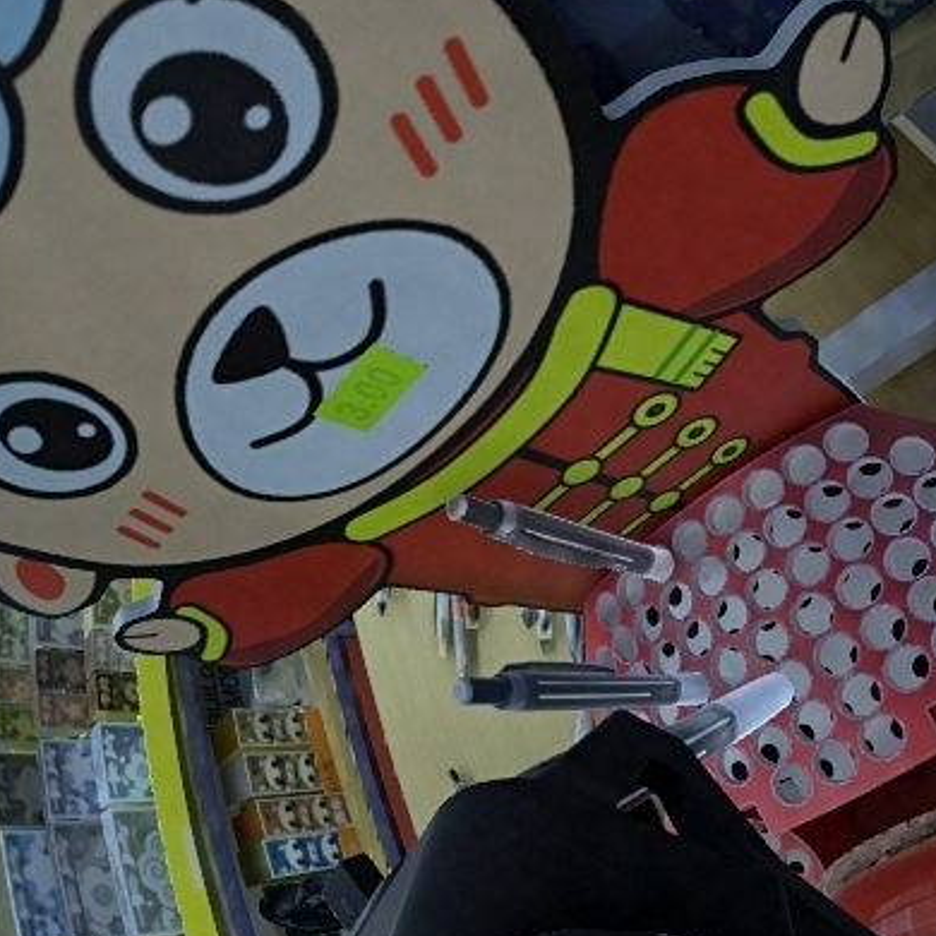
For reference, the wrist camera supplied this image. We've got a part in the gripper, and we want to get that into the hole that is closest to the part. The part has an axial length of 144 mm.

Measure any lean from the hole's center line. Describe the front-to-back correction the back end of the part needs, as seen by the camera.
Leaning away from the camera
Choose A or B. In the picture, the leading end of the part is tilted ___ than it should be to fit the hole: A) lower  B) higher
B
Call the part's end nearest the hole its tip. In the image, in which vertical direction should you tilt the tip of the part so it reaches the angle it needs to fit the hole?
Down
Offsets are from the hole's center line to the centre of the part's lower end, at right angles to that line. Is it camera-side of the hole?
Yes.
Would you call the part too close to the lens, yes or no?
Yes
